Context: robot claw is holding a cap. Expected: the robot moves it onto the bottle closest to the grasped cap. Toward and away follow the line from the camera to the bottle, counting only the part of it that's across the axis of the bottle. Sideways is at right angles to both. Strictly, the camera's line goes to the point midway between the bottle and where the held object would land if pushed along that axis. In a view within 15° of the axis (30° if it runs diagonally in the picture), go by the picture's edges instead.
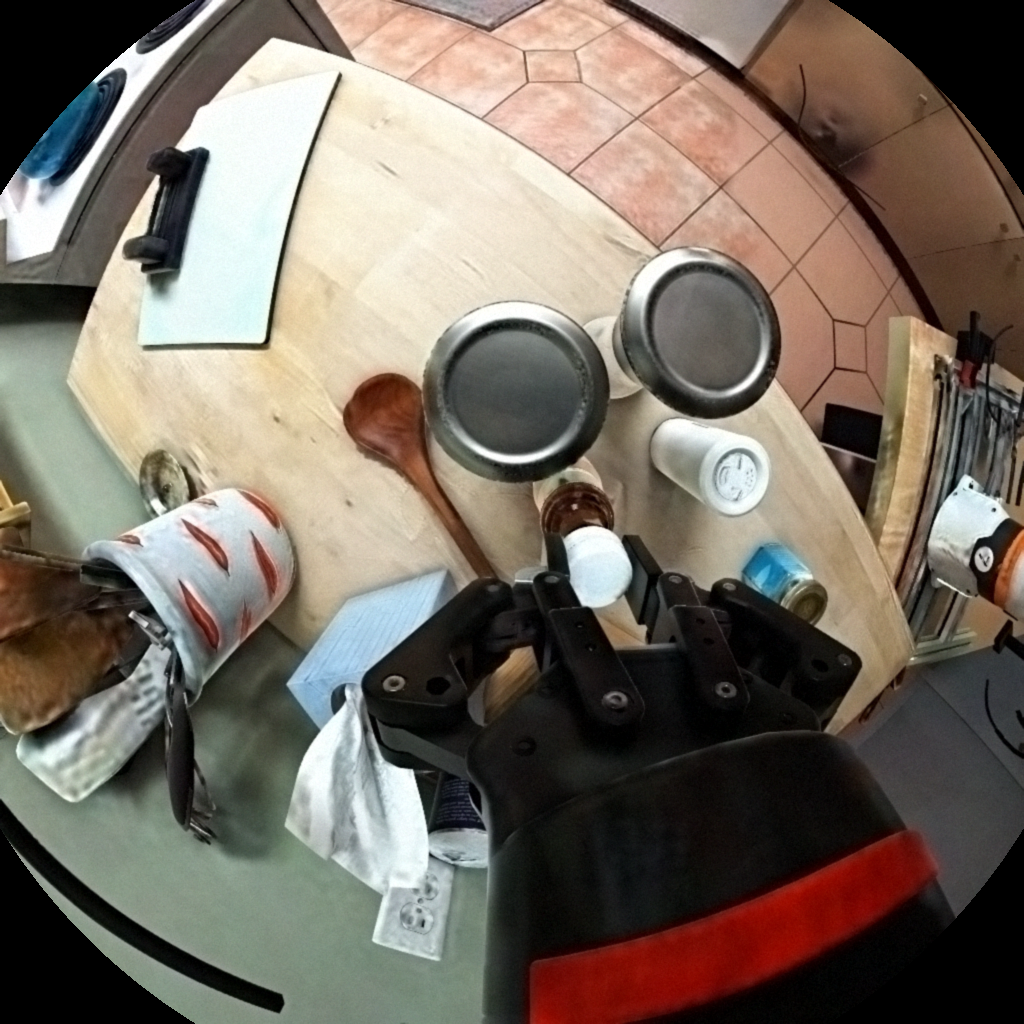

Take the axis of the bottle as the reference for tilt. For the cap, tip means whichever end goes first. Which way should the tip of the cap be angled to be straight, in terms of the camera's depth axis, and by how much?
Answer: Away from the camera, 4.7°
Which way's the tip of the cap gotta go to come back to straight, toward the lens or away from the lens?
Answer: Away
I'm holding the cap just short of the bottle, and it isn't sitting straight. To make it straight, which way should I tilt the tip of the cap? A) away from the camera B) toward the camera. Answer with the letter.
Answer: A
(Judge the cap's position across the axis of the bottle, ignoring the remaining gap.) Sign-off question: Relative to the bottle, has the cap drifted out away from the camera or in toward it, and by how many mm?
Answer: In toward the camera, 5.2 mm
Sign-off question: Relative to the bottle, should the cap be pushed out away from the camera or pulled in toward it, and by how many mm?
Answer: Out away from the camera, 5.2 mm
